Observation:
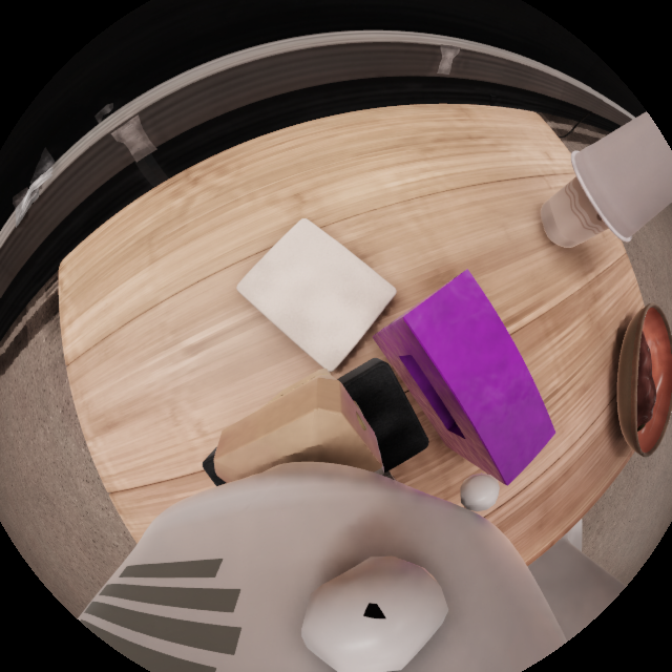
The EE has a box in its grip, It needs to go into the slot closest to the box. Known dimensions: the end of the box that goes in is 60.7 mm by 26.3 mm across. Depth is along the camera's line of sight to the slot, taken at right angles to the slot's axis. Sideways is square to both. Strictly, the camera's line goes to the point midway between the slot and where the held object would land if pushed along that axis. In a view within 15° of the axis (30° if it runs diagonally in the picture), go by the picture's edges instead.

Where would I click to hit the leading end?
[405, 399]
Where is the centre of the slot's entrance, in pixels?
[432, 397]
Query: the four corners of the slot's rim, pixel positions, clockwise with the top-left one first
[398, 356], [411, 354], [466, 439], [447, 429]
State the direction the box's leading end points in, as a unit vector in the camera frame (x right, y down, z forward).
[0.86, -0.50, 0.03]
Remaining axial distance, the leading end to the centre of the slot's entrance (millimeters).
13.7 mm
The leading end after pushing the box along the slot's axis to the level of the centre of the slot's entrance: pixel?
[422, 385]
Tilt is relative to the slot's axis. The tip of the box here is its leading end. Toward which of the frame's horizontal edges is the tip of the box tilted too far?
Toward the bottom edge
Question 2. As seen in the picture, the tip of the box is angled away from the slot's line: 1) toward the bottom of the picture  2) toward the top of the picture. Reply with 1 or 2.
1
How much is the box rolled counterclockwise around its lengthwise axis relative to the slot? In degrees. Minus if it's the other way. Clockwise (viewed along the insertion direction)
-6
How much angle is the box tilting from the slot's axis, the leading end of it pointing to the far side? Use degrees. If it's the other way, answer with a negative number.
-1
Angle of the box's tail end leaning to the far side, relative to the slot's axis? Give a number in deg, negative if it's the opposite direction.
1
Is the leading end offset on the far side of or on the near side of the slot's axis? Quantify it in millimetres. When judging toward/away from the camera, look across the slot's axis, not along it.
Can't tell exactly from this view: somewhere between 3.0 mm to the near side and 9.0 mm to the far side. I'd look again from closer, or from another side.
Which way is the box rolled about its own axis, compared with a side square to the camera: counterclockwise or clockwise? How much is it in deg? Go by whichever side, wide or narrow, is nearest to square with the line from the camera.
22° clockwise
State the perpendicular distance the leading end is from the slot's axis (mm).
9.4
